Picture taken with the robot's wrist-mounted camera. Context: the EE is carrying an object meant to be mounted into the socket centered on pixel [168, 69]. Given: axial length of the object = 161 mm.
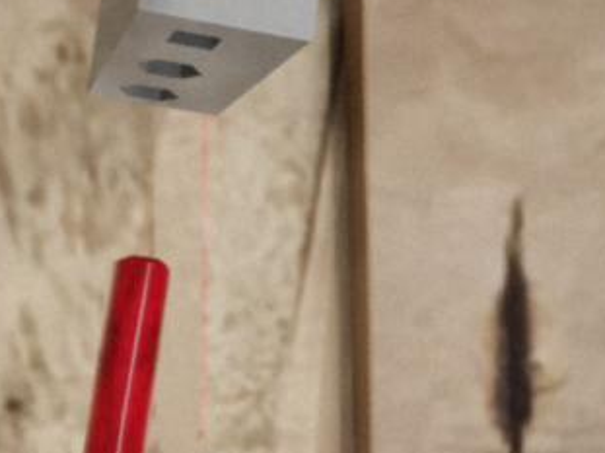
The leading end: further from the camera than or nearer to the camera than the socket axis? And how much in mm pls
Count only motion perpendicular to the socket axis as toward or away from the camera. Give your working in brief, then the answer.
Leading end at (142, 259), socket at (168, 69)
Gap along the axis ≈ 34.2 mm
Pushed straight in, it lands at (170, 55)
Its miss has a component of 14.3 px nearer to the camera
Scale that way ≈ 1.51 px/mm
Offset = 14.3 / 1.51 = 9.5 mm
Answer: 9.5 mm nearer
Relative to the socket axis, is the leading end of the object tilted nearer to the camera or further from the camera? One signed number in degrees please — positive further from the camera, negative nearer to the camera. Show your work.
If it were straight, the object would be seen about 85° from end-on
It's seen about 80° from end-on
Its back end leans 85 - 80 = 5° nearer to the camera, so its leading end points further from the camera
Answer: 5
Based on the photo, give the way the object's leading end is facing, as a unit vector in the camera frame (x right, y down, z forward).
[0.14, -0.96, 0.24]
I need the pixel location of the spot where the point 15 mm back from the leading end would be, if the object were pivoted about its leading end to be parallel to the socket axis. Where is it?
(129, 353)
